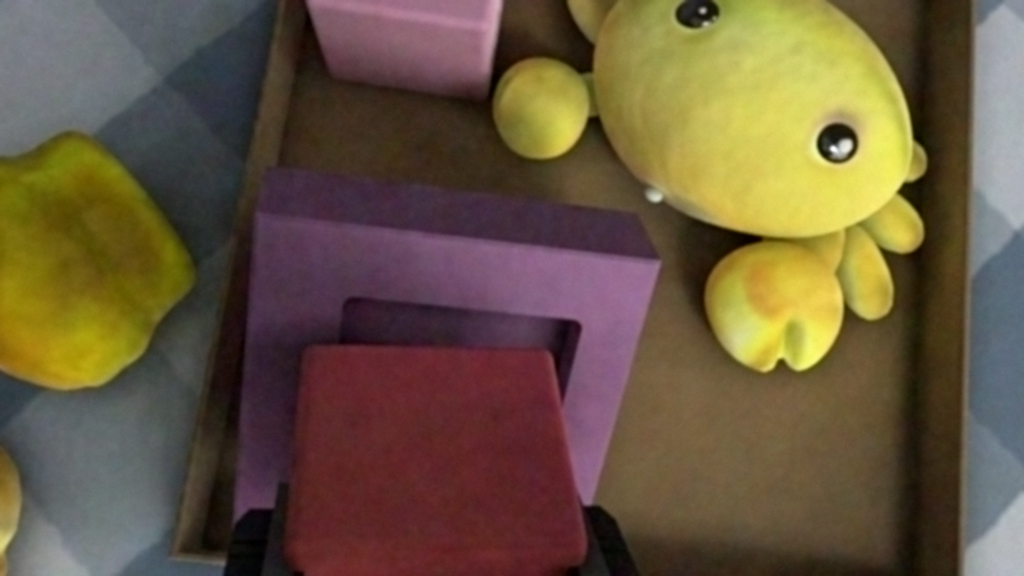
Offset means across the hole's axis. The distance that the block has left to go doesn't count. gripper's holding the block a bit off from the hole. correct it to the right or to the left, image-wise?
to the right
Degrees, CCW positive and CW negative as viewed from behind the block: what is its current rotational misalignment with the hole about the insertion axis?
5°
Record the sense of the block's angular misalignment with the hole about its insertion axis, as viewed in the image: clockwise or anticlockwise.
anticlockwise
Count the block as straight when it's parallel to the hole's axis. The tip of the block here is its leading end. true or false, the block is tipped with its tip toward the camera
true
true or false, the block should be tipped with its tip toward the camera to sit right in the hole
false
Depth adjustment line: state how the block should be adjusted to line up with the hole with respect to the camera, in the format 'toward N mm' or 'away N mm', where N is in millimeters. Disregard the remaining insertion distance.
toward 1 mm
